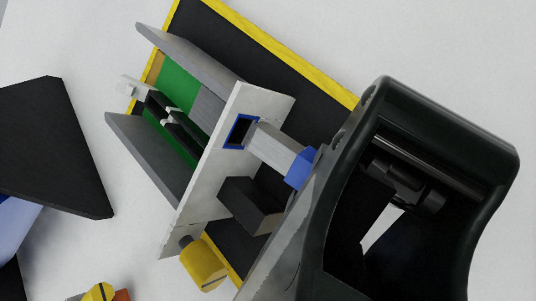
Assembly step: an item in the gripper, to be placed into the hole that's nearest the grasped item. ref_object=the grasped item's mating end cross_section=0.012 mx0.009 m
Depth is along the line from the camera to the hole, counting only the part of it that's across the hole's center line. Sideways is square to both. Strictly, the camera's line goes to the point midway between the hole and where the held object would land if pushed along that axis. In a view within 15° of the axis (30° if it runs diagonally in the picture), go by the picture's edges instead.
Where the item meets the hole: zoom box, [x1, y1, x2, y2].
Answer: [210, 70, 330, 190]
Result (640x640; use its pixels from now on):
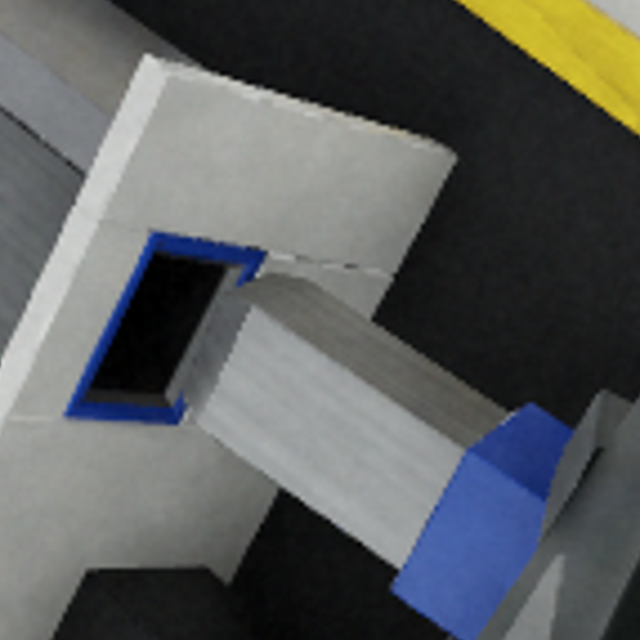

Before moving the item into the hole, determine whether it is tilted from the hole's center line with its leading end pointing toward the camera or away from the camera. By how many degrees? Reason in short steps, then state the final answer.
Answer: If it were straight, the item would be seen about 54° from end-on
It's seen about 71° from end-on
Its back end leans 71 - 54 = 17° away from the camera, so its leading end points toward the camera
So: toward, 17°

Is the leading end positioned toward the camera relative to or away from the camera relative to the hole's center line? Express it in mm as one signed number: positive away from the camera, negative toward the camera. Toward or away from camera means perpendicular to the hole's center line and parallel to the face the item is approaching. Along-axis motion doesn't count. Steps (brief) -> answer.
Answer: Leading end at (223, 332), hole at (166, 335)
Gap along the axis ≈ 4.0 mm
Pushed straight in, it lands at (192, 306)
Its miss has a component of 1.3 px away from the camera
Scale that way ≈ 7.63 px/mm
Offset = 1.3 / 7.63 = 0.2 mm
So: +0.2

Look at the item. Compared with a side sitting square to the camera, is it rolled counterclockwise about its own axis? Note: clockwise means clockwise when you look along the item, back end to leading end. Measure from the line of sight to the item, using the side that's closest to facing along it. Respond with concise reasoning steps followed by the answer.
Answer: Across its leading end, its midline runs from (199, 387) to (248, 275)
Square to the camera, that would run from (184, 389) to (262, 275)
So it's rolled about 30° counterclockwise
So: yes

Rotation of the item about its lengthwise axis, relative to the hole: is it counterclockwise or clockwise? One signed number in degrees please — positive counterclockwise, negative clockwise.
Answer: +12

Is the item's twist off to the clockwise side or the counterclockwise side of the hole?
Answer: counterclockwise

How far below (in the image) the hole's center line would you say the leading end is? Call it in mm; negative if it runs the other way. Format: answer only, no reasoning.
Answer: -3.1

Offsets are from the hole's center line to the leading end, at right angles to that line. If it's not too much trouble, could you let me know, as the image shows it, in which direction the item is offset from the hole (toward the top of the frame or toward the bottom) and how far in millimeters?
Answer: Toward the top of the frame, 3.1 mm

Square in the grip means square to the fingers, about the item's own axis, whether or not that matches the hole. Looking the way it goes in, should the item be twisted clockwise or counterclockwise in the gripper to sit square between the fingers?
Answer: It should be twisted clockwise in the gripper.

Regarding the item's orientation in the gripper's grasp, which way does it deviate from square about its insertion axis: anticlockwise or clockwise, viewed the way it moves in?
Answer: Anticlockwise
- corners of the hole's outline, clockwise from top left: (158, 254), (245, 269), (175, 408), (85, 402)
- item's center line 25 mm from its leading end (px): (481, 509)
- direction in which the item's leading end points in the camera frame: [-0.79, -0.55, 0.26]
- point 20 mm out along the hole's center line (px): (329, 473)
